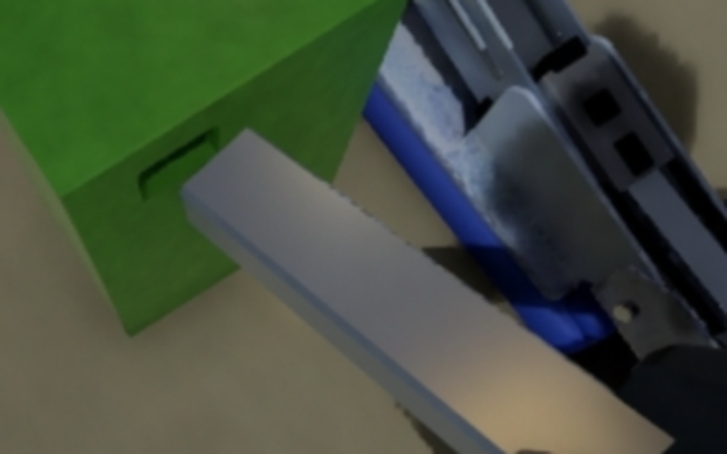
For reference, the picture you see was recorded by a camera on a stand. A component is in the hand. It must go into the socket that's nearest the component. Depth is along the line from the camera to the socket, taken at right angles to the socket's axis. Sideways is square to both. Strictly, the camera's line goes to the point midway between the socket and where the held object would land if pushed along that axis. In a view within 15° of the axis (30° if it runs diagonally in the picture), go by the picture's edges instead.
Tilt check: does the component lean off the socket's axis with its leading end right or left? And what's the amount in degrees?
Left, 14°

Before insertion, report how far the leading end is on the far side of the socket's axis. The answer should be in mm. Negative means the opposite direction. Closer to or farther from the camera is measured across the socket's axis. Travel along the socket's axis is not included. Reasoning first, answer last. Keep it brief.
Leading end at (218, 174), socket at (179, 164)
Gap along the axis ≈ 6.6 mm
Pushed straight in, it lands at (189, 132)
Its miss has a component of 17.7 px towards the camera
Scale that way ≈ 4.0 px/mm
Offset = 17.7 / 4.0 = 4.4 mm
Answer: -4.4

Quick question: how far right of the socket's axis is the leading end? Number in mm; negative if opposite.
+3.2

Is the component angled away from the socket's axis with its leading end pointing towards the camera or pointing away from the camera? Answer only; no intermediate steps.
Away
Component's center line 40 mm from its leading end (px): (493, 391)
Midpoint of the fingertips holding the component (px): (564, 446)
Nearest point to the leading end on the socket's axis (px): (206, 204)
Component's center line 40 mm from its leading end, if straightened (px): (409, 451)
